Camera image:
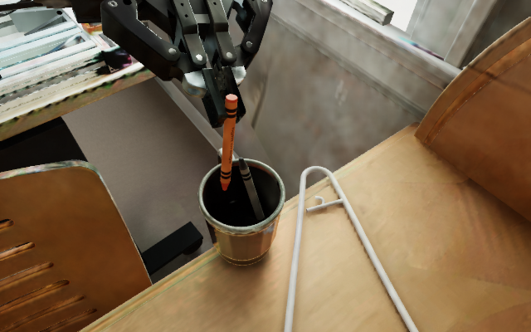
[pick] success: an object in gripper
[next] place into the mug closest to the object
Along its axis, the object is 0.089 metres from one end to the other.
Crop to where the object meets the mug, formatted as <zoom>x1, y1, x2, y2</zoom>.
<zoom>120, 80, 340, 300</zoom>
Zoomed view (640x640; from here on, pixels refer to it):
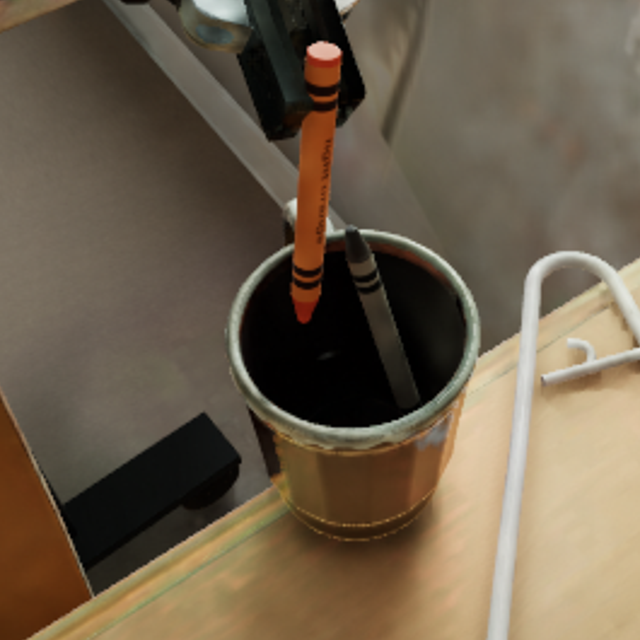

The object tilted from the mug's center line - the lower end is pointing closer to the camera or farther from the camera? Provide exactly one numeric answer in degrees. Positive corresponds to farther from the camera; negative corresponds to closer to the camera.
-8

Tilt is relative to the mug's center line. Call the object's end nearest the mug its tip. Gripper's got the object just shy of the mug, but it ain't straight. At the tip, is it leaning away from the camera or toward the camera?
Toward

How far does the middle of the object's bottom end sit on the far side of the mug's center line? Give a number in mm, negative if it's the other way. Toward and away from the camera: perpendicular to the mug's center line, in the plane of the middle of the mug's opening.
2.3

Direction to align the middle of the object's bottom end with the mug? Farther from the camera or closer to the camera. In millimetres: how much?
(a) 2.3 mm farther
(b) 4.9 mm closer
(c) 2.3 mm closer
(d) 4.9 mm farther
c

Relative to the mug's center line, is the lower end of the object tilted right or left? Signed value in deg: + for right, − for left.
-7

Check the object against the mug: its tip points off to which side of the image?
Left

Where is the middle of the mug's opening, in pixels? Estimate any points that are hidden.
(353, 324)

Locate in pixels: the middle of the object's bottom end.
(303, 319)

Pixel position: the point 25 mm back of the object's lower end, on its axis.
(308, 256)

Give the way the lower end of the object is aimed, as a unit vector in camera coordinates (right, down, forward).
[-0.13, 0.74, 0.66]

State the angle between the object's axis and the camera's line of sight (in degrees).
44

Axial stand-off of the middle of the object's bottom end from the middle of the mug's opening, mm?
1.0 mm

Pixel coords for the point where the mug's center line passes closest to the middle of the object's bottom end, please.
(352, 322)

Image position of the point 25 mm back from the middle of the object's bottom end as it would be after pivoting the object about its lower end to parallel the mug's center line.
(298, 266)

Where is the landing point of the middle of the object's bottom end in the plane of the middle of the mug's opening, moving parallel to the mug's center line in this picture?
(303, 321)

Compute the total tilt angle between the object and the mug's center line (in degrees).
11
